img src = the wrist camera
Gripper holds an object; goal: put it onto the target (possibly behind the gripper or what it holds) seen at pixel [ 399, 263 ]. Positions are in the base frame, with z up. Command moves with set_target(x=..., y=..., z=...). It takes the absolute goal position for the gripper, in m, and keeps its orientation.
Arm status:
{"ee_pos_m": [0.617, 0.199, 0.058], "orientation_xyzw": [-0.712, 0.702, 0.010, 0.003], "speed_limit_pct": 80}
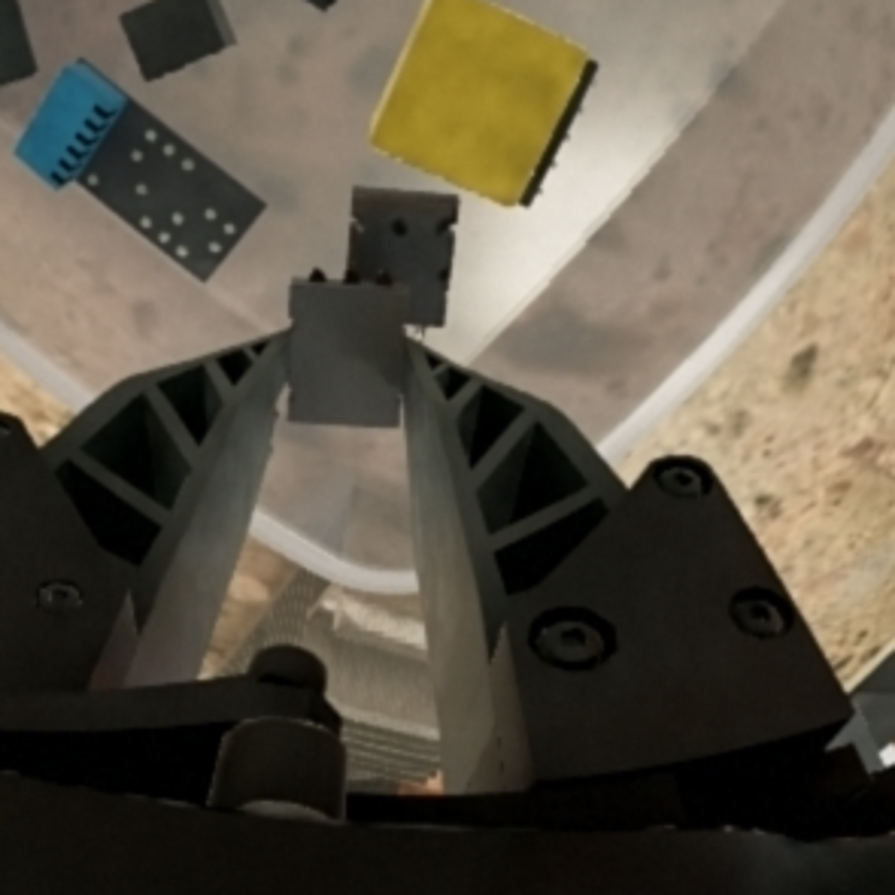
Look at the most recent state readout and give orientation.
[-0.712, 0.702, 0.010, 0.003]
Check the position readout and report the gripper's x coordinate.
0.617 m
